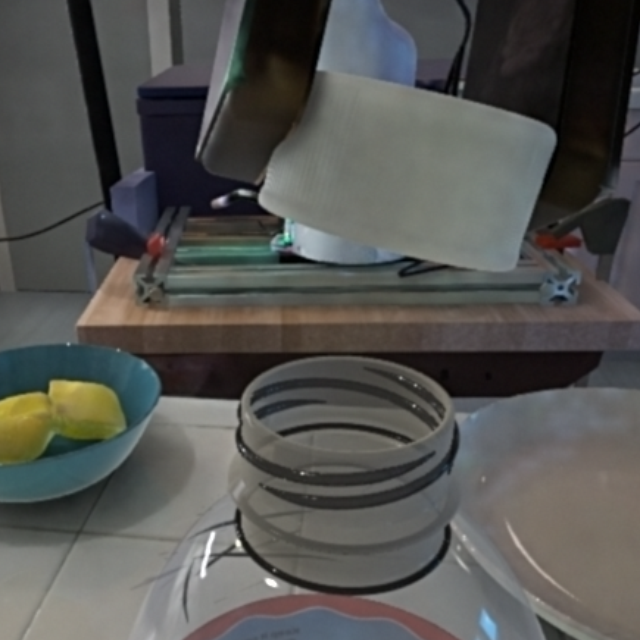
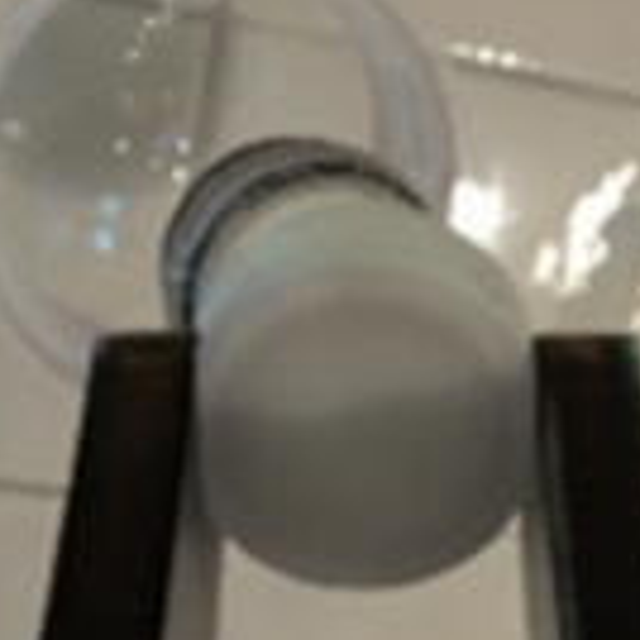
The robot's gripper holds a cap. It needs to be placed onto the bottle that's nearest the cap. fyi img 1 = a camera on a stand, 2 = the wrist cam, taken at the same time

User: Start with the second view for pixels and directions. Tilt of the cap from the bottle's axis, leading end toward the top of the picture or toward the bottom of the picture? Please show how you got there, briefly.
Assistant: Leading end at (362, 364)
10 mm back along its center line: (362, 420)
If it were straight, that would be at (399, 407)
The difference has a component of 12.1 px toward the bottom of the picture
At about 13.59 px/mm, that's 12.1 / 13.59 = 0.9 mm
Its rear end leans asin(0.9 / 10) = 5° that way, so its leading end points toward the top of the picture
So: up
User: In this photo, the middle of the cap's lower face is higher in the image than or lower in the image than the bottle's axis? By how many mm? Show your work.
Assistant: Leading end at (362, 364), bottle at (333, 315)
Gap along the axis ≈ 19.6 mm
Pushed straight on, it lands at (304, 297)
Its miss has a component of 19.2 px toward the top of the picture
Scale that way ≈ 10.9 px/mm
Offset = 19.2 / 10.9 = 1.8 mm
So: 1.8 mm higher
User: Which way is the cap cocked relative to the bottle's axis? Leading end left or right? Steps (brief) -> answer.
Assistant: Leading end at (362, 364)
10 mm back along its center line: (362, 420)
If it were straight, that would be at (399, 407)
The difference has a component of 35.6 px left
At about 13.96 px/mm, that's 35.6 / 13.96 = 2.6 mm
Its rear end leans asin(2.6 / 10) = 15° that way, so its leading end points right
So: right
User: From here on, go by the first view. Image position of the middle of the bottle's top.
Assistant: (346, 398)
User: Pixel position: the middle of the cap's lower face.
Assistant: (383, 232)
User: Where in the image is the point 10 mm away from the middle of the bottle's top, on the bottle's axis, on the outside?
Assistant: (349, 316)
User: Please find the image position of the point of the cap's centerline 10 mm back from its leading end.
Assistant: (413, 130)
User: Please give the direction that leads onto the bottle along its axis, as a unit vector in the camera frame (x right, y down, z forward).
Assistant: [0.03, 0.90, 0.44]
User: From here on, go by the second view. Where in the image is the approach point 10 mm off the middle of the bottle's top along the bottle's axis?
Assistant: (362, 347)
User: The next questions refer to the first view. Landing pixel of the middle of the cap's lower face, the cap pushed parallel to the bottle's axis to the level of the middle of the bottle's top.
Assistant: (372, 404)
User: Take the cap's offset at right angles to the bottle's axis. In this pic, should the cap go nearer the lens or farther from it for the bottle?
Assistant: Farther
